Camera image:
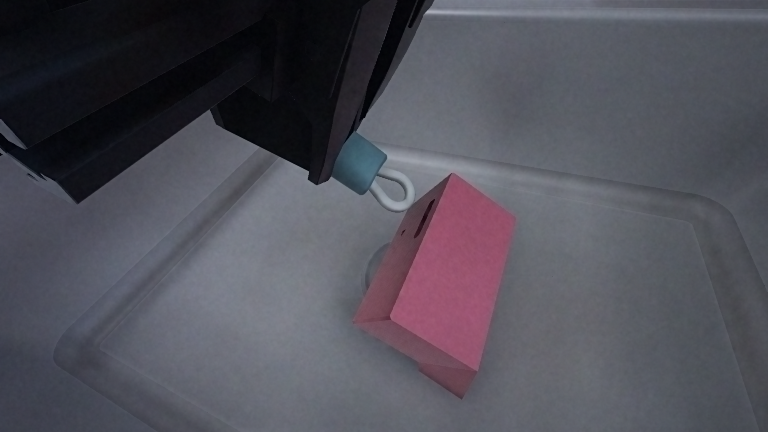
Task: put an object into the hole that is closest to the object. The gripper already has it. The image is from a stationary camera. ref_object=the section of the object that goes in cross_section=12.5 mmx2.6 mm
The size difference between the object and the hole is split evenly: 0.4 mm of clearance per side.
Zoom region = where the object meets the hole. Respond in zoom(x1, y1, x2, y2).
zoom(320, 140, 460, 280)
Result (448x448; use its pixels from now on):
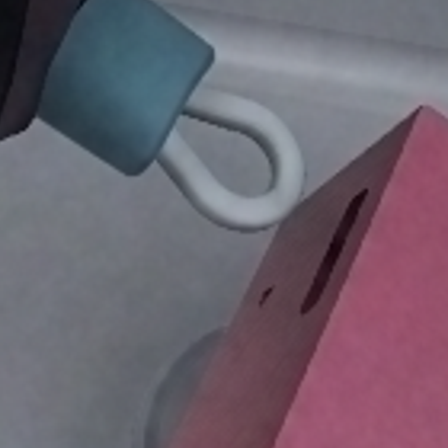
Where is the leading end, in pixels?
(297, 203)
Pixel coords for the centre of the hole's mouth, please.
(334, 250)
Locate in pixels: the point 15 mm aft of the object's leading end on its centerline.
(155, 105)
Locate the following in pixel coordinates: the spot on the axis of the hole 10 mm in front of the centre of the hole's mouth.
(237, 184)
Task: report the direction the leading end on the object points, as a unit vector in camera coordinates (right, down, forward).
[0.82, 0.55, 0.17]
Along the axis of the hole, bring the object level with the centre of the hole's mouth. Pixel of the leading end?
(335, 229)
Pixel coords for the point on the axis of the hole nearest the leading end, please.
(294, 223)
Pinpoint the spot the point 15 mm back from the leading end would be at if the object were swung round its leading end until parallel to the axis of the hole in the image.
(154, 106)
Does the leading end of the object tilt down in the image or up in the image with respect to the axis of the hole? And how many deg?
0°
